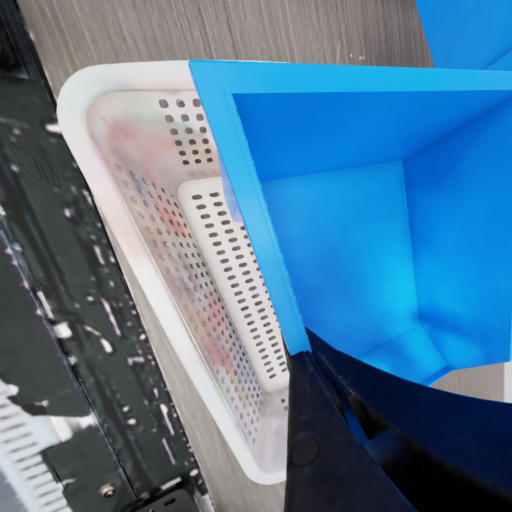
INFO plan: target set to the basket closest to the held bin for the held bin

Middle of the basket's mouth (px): (328, 283)

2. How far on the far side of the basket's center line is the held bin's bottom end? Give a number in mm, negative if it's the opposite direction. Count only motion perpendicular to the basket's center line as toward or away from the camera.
15.9

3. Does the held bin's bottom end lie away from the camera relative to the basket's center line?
Yes

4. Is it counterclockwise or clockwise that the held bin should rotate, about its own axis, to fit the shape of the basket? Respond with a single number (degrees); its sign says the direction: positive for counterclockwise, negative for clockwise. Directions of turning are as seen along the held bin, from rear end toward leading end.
1

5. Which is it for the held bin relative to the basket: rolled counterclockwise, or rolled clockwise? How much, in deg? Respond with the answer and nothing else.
Clockwise, 1°
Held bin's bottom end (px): (350, 273)
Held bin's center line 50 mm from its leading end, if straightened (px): (384, 275)
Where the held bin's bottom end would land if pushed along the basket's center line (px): (344, 272)
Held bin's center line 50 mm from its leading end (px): (382, 281)
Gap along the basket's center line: 13.0 mm
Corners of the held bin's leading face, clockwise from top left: (219, 185), (407, 157), (424, 322), (294, 388)

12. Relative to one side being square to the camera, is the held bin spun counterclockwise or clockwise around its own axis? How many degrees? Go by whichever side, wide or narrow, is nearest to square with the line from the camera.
Counterclockwise, 30°

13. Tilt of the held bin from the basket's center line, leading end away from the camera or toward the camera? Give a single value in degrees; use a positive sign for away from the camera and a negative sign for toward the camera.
1
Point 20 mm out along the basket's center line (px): (337, 285)
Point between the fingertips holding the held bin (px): (291, 323)
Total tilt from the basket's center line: 6°
